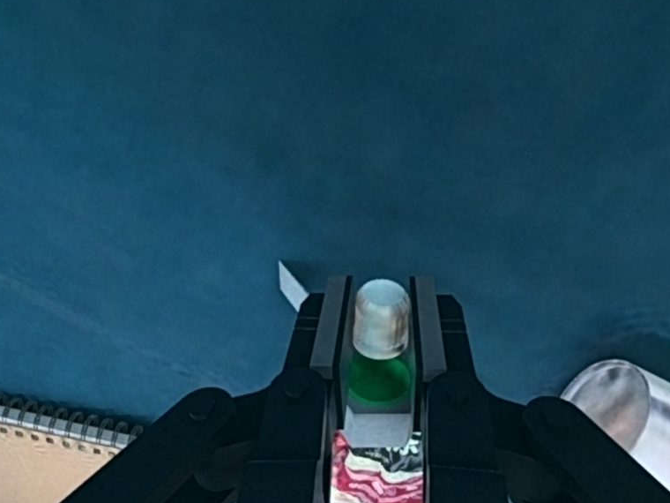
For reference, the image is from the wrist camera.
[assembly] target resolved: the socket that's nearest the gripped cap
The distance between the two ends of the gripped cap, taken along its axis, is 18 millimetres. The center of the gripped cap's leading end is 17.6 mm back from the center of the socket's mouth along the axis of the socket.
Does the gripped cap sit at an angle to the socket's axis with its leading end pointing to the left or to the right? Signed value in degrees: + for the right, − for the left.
1.1

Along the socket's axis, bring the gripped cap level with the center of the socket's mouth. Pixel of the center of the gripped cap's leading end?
(376, 381)

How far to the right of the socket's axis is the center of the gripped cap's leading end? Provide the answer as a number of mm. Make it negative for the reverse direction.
-0.5

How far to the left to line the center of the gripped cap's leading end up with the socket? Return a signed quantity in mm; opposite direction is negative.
-0.5

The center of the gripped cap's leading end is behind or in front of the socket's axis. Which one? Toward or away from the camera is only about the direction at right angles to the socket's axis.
in front

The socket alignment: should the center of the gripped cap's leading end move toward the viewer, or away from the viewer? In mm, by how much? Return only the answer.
away, 2.1 mm

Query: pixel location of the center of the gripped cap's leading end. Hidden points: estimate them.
(380, 339)

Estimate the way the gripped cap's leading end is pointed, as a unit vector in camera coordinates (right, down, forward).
[-0.02, 0.83, 0.56]

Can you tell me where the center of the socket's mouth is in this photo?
(378, 376)

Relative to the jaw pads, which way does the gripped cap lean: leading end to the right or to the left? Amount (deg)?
left, 3.1°

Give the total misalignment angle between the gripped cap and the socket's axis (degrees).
1.5°
